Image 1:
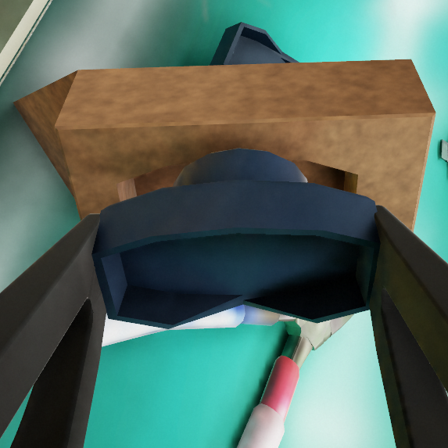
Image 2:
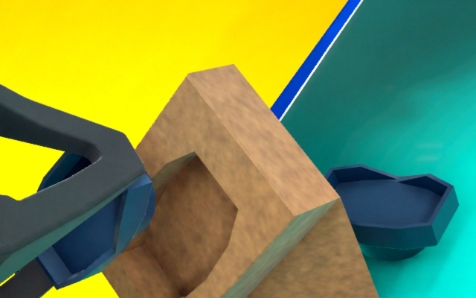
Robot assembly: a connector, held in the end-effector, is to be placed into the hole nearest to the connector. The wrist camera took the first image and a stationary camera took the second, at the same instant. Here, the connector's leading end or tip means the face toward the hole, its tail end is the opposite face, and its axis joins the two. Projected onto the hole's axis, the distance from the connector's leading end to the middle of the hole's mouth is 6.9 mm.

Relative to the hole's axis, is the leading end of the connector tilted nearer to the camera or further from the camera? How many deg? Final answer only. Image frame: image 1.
Nearer, 1°

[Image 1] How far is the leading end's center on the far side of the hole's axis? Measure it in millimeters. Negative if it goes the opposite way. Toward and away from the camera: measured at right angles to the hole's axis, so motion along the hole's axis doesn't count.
-16.5

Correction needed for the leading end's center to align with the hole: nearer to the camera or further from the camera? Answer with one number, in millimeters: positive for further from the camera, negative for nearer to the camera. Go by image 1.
16.5

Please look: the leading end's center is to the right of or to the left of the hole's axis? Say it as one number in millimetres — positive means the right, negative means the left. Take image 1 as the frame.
0.2

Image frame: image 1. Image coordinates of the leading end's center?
[240, 184]

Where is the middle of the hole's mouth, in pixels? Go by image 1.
[239, 212]

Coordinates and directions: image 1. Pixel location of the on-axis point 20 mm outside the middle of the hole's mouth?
[239, 286]

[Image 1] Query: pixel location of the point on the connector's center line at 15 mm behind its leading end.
[240, 243]

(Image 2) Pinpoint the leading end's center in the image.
[128, 196]

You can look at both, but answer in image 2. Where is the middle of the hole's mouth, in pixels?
[172, 234]

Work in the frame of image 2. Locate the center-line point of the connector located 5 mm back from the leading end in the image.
[117, 201]

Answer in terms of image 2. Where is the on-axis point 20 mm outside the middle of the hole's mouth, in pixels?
[126, 251]

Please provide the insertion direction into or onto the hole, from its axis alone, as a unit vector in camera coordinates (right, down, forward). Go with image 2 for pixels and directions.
[0.64, -0.20, 0.75]

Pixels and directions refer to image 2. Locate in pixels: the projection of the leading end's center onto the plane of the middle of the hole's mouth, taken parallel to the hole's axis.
[144, 191]

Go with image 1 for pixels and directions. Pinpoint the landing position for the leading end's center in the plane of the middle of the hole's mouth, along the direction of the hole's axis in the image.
[240, 162]

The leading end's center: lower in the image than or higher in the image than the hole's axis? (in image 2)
Higher

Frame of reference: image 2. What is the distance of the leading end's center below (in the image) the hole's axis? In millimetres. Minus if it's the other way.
-15.5

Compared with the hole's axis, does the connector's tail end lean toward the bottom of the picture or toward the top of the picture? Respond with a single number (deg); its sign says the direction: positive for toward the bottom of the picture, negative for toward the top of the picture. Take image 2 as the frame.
2

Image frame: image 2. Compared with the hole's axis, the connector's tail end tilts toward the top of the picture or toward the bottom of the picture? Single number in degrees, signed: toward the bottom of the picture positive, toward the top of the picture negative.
2
